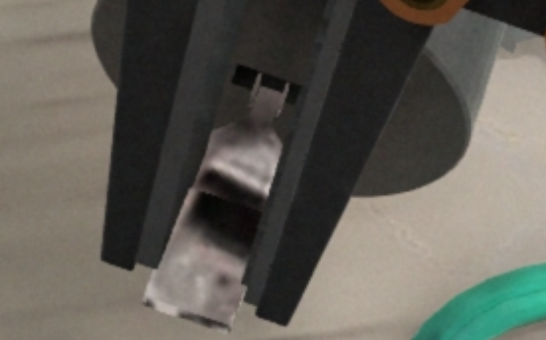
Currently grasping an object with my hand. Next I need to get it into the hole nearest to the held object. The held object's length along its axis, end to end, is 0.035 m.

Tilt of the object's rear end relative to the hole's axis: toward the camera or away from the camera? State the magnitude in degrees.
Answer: Away, 7 deg
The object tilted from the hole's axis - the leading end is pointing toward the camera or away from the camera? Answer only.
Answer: Toward
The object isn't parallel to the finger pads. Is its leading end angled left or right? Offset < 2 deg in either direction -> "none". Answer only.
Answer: none
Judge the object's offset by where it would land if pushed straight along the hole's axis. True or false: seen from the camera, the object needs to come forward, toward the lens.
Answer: False
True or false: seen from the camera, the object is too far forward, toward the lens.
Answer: True
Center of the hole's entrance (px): (277, 88)
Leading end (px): (272, 84)
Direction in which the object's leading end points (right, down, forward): [0.30, -0.86, 0.42]
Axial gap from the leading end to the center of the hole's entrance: 1.9 mm
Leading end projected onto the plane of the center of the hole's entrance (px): (277, 72)
